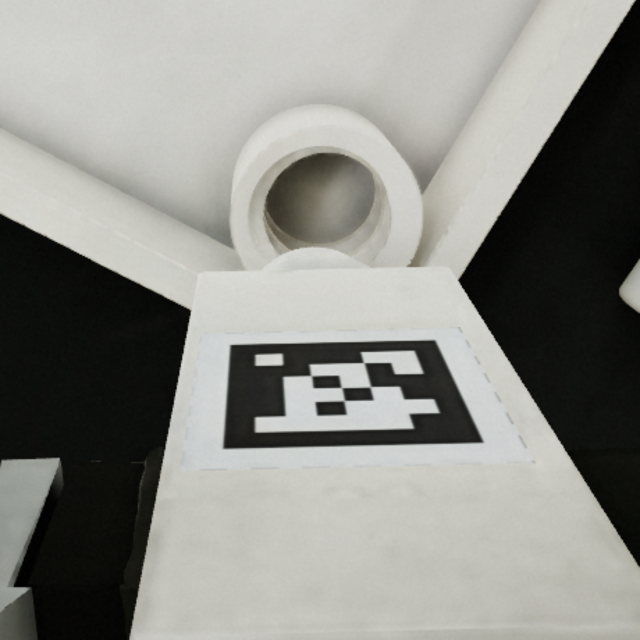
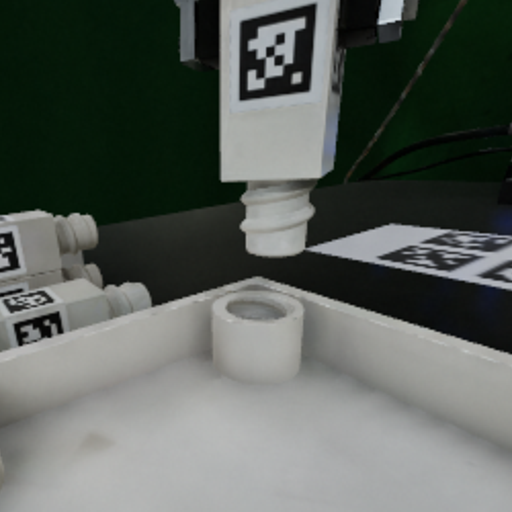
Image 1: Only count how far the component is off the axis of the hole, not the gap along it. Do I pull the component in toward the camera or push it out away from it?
Pull it in toward the camera, 8.3 mm.

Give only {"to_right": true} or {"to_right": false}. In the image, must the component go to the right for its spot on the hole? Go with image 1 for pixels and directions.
{"to_right": true}

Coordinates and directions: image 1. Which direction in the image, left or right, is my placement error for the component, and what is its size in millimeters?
Left, 4.7 mm

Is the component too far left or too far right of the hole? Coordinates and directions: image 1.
left
